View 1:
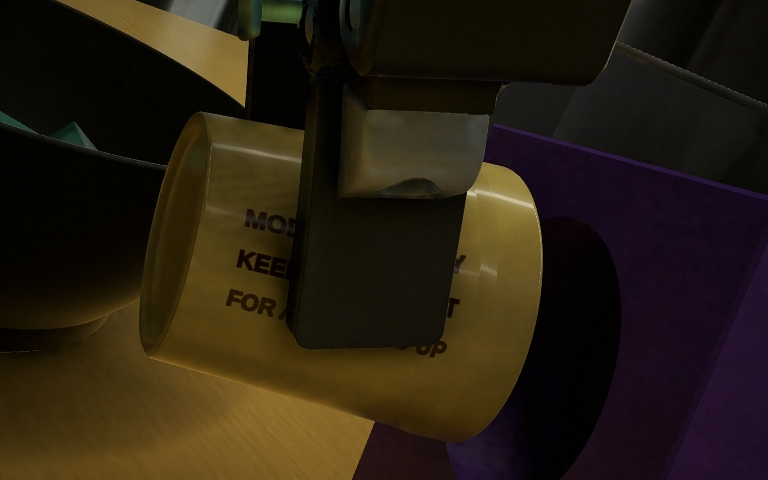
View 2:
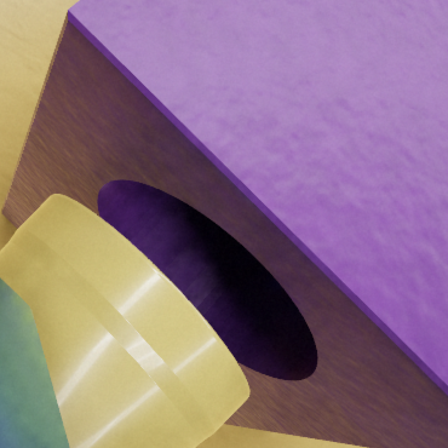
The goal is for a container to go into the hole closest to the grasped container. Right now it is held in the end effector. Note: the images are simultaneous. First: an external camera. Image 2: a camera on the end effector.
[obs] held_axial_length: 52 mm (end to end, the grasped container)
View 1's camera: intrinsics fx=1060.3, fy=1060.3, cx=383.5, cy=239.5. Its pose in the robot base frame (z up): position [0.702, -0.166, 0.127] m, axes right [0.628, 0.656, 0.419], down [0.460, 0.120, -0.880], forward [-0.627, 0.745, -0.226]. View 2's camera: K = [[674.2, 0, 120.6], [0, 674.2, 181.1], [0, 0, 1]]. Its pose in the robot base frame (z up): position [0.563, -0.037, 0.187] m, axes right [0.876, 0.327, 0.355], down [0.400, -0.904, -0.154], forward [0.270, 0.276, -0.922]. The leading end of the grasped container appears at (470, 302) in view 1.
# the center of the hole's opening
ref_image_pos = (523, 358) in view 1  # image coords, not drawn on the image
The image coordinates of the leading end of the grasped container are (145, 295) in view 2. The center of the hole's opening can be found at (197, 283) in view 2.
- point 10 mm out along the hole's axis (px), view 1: (474, 343)
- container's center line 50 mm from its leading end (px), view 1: (181, 244)
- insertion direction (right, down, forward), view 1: [0.86, 0.30, 0.42]
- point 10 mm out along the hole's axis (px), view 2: (161, 325)
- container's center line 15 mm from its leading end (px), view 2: (78, 362)
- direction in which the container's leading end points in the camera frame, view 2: [0.71, -0.66, 0.25]
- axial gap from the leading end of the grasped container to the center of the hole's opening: 10 mm
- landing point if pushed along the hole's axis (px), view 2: (182, 254)
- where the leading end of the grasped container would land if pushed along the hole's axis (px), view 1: (517, 318)
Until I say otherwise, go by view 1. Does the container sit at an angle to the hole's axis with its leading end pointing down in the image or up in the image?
up
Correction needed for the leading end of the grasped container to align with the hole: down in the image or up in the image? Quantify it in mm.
down, 6 mm
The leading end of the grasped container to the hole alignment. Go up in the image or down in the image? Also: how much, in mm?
down, 6 mm
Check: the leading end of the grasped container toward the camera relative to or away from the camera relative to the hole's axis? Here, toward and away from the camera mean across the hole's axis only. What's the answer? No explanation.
away
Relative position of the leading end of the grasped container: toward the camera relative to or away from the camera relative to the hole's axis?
away
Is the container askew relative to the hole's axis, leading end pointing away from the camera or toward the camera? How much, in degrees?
toward, 3°
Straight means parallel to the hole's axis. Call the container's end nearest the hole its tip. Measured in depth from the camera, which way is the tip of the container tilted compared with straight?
Toward the camera
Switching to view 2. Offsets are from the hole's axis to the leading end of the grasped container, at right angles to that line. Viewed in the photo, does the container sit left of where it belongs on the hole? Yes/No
Yes
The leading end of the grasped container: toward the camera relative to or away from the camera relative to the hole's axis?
toward
